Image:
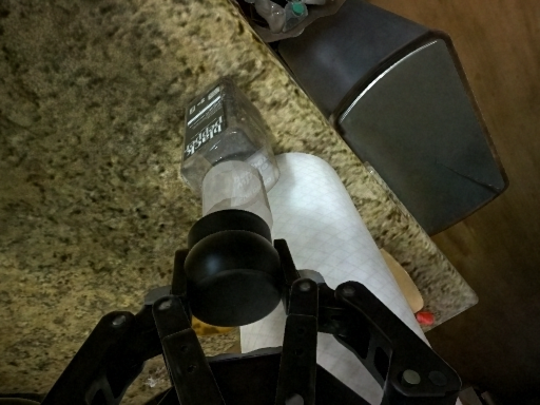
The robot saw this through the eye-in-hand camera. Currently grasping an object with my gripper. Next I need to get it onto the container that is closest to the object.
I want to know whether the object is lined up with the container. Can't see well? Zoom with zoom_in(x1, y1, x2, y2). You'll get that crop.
zoom_in(130, 160, 330, 360)
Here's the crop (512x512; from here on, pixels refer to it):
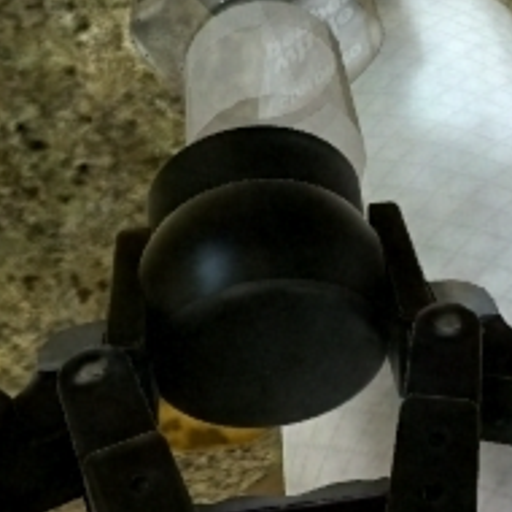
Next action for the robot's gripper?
Tilt the object's rear end 5° to the near side, pivoting on its leading end. Shift the object 5.8 mm right and 2.1 mm to the near side. Then push it straight on.
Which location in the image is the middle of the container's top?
(277, 167)
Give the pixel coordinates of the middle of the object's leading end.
(255, 204)
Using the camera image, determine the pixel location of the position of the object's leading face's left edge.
(147, 217)
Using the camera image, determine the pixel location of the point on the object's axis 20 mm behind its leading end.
(262, 274)
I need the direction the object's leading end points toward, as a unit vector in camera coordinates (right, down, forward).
[-0.16, -0.65, 0.75]
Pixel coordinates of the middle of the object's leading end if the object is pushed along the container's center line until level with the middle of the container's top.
(252, 177)
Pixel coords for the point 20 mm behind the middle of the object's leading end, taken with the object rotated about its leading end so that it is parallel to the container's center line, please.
(261, 269)
